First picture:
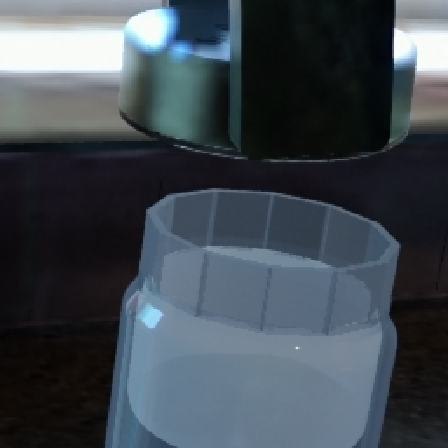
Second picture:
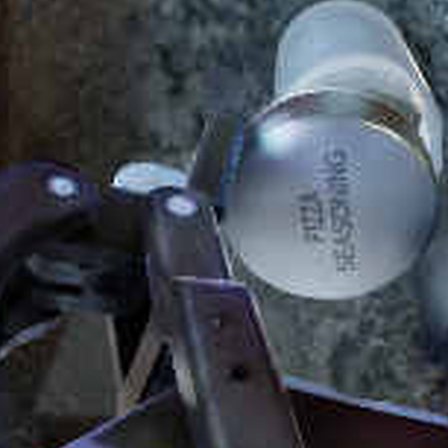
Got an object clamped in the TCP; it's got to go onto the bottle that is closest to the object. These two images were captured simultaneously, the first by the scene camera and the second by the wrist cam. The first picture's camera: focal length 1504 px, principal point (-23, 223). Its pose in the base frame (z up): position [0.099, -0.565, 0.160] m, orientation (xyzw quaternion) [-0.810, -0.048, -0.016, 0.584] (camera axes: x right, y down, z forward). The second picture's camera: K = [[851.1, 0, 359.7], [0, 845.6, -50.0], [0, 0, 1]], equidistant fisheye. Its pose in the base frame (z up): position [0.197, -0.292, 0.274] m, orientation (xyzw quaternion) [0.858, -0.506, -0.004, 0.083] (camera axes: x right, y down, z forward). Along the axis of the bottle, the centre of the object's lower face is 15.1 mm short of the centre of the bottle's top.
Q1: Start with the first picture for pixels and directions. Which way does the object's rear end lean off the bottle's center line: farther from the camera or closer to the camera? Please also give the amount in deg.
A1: 2.4° closer

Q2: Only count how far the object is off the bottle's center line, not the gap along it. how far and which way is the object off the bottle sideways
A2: 4 mm left

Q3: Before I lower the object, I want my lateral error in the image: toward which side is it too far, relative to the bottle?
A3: The left.

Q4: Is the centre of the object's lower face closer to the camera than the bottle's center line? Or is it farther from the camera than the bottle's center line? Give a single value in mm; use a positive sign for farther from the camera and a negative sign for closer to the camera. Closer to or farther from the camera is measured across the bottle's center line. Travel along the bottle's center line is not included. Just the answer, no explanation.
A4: 7

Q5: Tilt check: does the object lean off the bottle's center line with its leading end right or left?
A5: Right

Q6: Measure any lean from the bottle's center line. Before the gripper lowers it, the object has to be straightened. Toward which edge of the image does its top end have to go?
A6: Right
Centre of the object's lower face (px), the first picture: (260, 118)
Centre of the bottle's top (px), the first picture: (272, 227)
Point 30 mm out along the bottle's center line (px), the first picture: (301, 36)
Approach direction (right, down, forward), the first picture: [-0.08, 0.94, 0.32]
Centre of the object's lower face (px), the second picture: (329, 182)
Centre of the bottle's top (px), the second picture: (362, 160)
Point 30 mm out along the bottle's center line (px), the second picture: (374, 216)
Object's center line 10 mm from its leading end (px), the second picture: (332, 204)
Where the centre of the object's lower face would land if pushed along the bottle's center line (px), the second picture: (326, 156)
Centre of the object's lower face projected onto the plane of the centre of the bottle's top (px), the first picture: (247, 210)
